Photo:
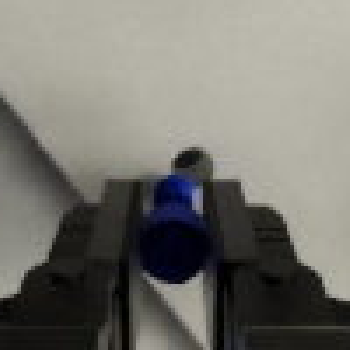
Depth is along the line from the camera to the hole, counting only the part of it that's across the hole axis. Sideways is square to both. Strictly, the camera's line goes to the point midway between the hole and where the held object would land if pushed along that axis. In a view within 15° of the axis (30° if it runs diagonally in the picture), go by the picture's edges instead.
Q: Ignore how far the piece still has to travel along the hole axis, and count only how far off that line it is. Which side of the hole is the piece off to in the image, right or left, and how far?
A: Left, 5.7 mm

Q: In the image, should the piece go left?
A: No

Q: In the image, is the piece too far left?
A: Yes

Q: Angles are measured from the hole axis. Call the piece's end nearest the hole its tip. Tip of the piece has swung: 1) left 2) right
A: 2

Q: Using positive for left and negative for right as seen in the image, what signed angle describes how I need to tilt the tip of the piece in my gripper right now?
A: 8°

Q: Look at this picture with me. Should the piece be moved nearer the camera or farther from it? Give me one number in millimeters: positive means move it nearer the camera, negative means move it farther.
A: +2.8 mm

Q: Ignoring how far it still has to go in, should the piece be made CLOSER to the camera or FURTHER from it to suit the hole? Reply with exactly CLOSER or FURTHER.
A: CLOSER

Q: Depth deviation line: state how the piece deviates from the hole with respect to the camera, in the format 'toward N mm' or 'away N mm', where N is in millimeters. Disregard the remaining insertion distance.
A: away 2.8 mm
